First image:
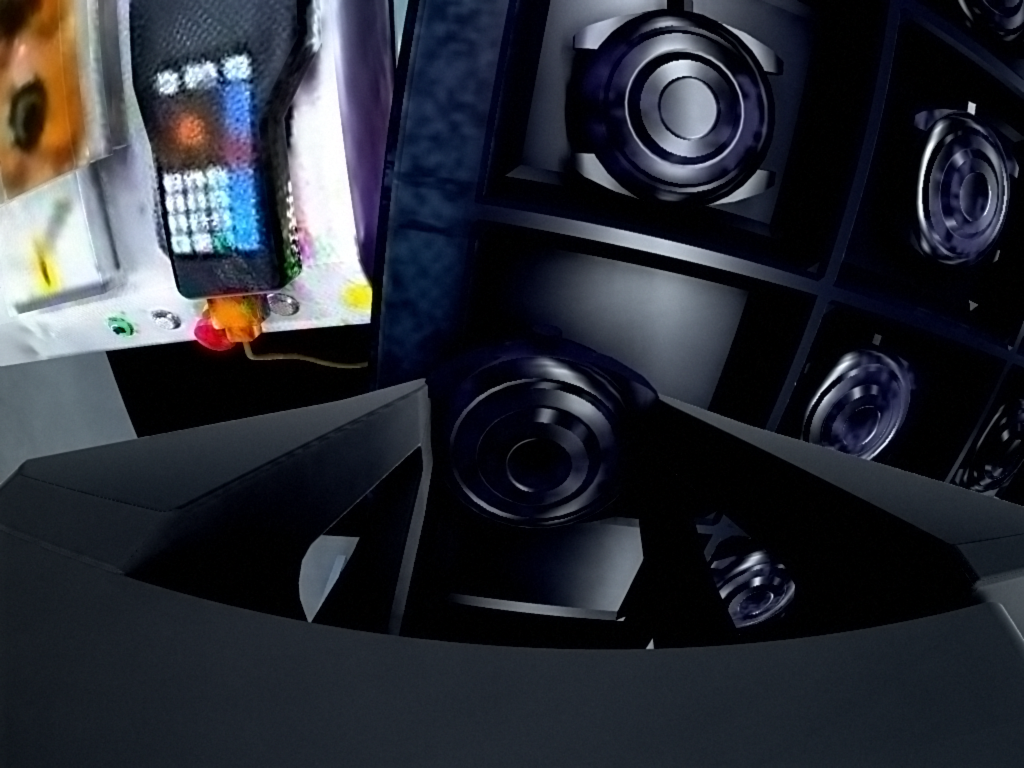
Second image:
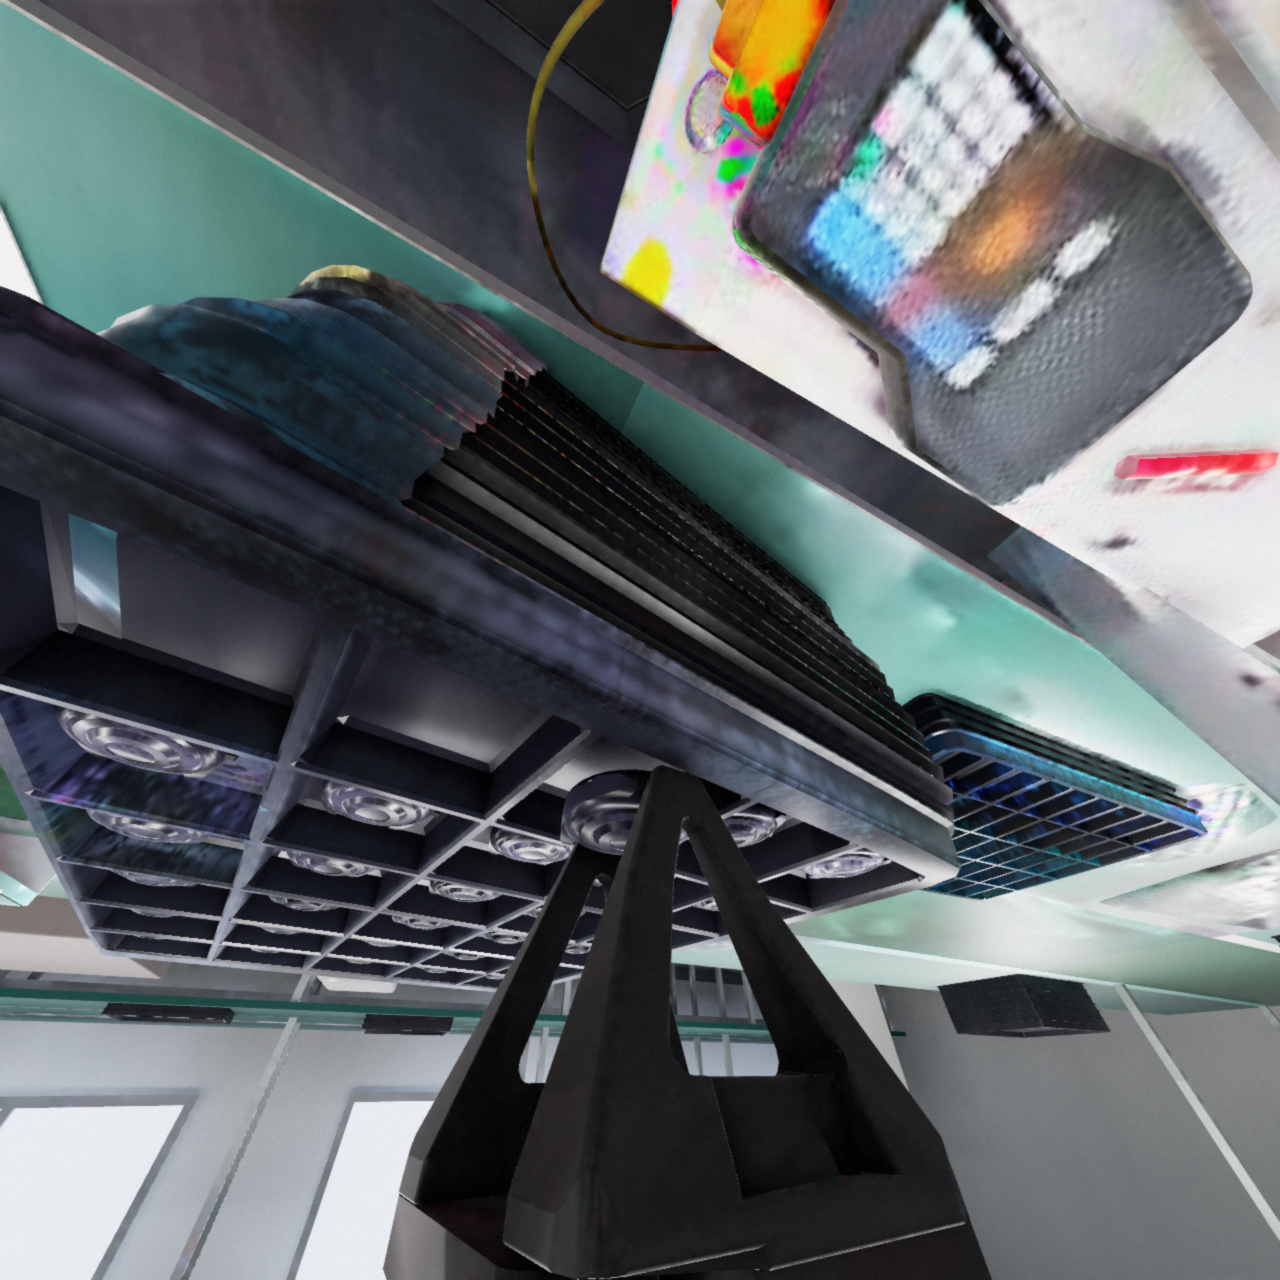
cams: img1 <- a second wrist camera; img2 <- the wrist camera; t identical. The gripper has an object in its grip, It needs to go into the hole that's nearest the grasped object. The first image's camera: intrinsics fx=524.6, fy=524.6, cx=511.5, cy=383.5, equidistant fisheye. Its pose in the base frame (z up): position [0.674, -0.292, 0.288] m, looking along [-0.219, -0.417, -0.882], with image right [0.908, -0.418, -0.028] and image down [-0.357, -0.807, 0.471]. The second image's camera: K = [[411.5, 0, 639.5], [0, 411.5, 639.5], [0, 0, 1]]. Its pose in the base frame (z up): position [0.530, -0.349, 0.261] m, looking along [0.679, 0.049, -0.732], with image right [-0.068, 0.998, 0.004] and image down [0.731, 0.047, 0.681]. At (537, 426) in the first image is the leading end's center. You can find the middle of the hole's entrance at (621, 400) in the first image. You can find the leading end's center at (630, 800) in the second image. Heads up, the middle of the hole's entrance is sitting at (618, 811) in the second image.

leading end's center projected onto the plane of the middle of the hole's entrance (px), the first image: (537, 416)
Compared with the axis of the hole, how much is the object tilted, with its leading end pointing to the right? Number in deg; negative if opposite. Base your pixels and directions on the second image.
0
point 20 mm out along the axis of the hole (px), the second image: (615, 875)
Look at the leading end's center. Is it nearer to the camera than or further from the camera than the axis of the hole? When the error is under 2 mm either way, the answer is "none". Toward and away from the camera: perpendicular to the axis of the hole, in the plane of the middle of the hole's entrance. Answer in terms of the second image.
nearer
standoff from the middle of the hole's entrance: 4.1 mm
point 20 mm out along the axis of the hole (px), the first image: (638, 459)
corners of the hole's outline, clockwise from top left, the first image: (473, 220), (815, 296), (716, 525), (437, 490)
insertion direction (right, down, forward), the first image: [0.03, -0.47, 0.88]
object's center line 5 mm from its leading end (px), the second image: (630, 816)
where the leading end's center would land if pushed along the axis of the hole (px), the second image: (630, 788)
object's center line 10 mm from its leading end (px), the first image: (537, 457)
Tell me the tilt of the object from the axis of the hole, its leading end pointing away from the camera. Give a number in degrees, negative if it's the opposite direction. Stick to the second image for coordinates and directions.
1
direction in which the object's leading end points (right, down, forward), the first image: [0.04, -0.47, 0.88]
